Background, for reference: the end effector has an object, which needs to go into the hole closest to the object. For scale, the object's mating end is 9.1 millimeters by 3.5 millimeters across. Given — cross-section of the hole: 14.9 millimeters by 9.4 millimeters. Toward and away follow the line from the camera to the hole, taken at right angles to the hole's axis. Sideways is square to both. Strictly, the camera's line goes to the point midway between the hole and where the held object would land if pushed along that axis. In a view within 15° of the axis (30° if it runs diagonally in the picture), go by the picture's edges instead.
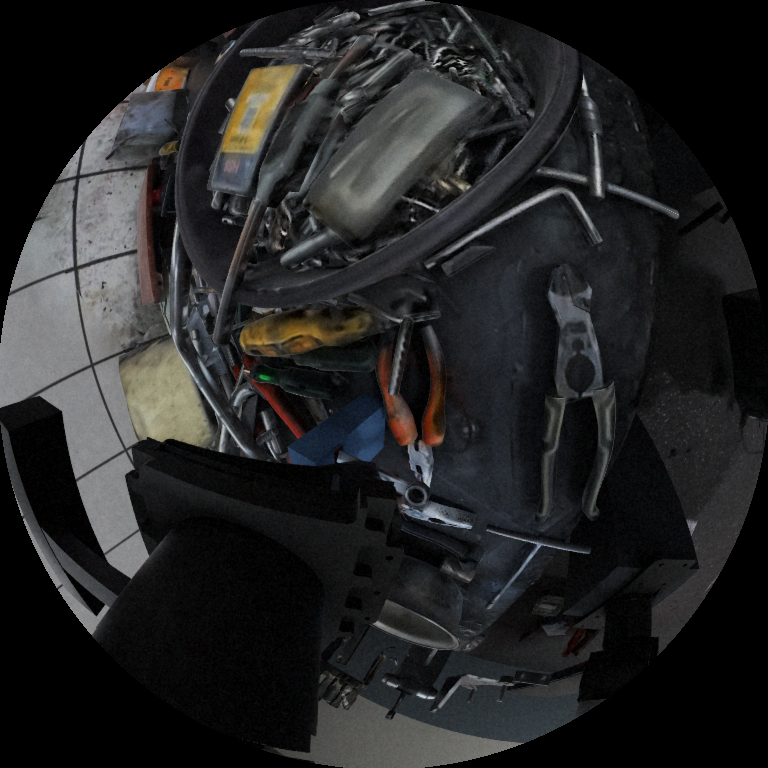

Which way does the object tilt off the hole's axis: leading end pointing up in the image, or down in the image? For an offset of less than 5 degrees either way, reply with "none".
none

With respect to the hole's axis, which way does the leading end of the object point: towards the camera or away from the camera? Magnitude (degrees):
5 degrees towards

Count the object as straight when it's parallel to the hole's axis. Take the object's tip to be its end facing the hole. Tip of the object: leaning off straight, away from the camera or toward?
Toward

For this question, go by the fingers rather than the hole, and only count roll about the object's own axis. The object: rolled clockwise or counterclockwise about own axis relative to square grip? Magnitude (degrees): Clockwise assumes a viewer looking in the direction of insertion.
Can't tell exactly from this view: probably between 13 degrees clockwise and 23 degrees counterclockwise. I'd look again from closer, or from another side.

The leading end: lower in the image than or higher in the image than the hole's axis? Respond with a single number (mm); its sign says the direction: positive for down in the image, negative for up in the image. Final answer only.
-1

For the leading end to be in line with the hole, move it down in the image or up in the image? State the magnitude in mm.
1 mm down

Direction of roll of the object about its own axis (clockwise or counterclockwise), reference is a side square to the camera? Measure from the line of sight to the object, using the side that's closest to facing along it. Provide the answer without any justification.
Counterclockwise

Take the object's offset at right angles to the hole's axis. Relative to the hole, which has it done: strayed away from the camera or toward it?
toward

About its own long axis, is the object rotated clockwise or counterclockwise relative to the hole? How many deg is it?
Hard to tell from this view: probably between 27 degrees clockwise and 8 degrees counterclockwise. I'd look again from closer, or from another side.

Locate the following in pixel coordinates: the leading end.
[339, 455]

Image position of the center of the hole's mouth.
[339, 457]

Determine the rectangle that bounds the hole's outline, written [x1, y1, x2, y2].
[334, 445, 343, 468]

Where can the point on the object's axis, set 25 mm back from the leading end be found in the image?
[371, 472]

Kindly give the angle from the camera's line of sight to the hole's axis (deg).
62

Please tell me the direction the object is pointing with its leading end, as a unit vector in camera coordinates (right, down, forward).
[-0.88, -0.33, 0.35]

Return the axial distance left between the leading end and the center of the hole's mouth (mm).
2

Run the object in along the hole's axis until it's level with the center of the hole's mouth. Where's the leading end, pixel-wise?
[336, 454]

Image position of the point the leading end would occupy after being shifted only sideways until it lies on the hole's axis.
[341, 458]
